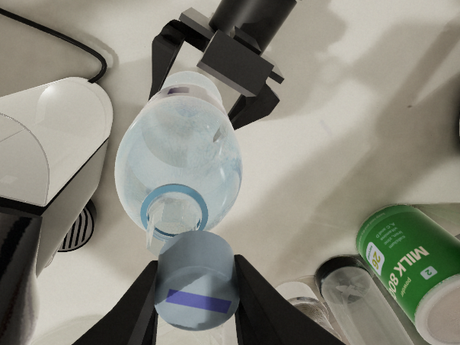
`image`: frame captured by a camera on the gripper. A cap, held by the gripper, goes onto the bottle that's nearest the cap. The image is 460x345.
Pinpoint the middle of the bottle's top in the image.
(171, 240)
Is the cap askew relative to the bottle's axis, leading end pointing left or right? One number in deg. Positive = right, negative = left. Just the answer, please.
0
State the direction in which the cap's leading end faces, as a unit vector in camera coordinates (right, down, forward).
[-0.04, -0.35, 0.93]
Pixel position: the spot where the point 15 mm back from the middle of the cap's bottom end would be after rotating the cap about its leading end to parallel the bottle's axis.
(196, 295)
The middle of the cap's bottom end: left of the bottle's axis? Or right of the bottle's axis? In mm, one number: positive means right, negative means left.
10
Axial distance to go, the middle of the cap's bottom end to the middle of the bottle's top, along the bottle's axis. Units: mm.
15 mm
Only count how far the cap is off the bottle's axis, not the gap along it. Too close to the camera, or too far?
Too close.
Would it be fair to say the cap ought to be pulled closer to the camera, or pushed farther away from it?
pushed
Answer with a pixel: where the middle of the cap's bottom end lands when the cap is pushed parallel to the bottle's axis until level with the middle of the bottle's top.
(196, 235)
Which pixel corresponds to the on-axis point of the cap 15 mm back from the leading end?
(196, 296)
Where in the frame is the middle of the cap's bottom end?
(196, 262)
